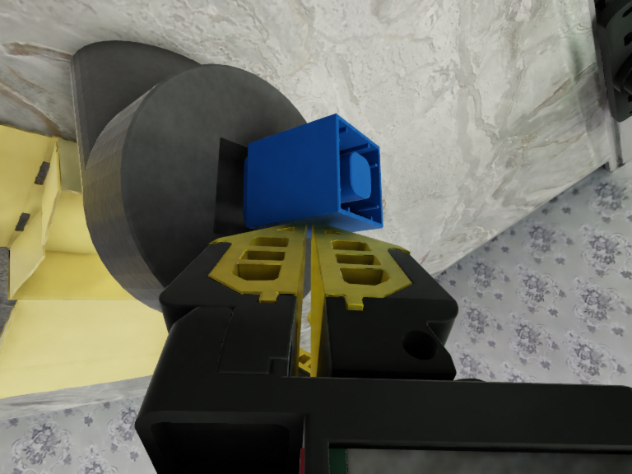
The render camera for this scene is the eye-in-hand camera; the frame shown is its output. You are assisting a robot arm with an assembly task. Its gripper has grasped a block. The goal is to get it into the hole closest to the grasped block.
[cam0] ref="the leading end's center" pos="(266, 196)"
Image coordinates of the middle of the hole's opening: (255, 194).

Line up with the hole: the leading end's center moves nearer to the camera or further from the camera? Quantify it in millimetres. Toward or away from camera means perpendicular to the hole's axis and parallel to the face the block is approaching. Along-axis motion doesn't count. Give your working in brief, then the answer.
Leading end at (266, 196), hole at (255, 194)
Gap along the axis ≈ 3.7 mm
Pushed straight in, it lands at (260, 197)
Its miss has a component of 4.2 px further from the camera
Scale that way ≈ 1.87 px/mm
Offset = 4.2 / 1.87 = 2.2 mm
Final answer: Nearer, 2.2 mm
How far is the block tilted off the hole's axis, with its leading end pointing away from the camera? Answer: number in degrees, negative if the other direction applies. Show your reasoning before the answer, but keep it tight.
If it were straight, the block would be seen about 42° from end-on
It's seen about 50° from end-on
Its rear end leans 50 - 42 = 8° further from the camera, so its leading end points nearer to the camera
Final answer: -8
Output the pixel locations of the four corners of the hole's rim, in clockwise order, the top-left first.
(220, 137), (289, 164), (286, 244), (213, 233)
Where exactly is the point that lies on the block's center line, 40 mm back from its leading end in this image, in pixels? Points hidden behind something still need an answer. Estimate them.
(354, 176)
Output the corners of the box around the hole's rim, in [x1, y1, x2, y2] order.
[213, 137, 289, 244]
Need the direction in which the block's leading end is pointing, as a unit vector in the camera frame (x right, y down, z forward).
[-0.82, 0.11, 0.56]
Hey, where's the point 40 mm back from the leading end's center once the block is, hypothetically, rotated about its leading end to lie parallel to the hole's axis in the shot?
(346, 178)
